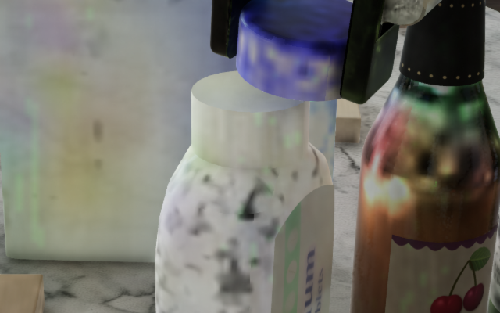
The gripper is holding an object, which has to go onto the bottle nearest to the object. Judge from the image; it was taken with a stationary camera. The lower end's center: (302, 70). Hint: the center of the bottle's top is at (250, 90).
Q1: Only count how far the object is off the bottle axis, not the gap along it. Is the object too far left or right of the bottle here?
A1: right
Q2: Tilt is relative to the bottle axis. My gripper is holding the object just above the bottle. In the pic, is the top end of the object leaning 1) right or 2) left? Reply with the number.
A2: 1
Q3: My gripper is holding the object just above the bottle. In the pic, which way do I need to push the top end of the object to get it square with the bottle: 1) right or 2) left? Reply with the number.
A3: 2
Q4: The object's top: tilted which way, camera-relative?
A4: Toward the camera.
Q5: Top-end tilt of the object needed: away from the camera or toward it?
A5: The top end needs tilting 7° away from the camera.
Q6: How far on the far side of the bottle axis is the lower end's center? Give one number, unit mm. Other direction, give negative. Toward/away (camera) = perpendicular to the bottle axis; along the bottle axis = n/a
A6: -4.7
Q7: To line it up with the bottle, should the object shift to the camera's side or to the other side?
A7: the other side
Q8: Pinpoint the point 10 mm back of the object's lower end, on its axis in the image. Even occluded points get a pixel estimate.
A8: (306, 39)
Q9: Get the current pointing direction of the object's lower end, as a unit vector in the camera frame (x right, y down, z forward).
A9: [-0.09, 0.85, 0.51]
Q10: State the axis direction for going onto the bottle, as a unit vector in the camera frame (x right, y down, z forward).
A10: [-0.03, 0.91, 0.41]
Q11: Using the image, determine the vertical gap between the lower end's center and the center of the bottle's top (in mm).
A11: 8.7
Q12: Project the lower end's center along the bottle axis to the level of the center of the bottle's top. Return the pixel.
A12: (300, 97)
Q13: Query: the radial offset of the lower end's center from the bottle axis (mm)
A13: 15.7
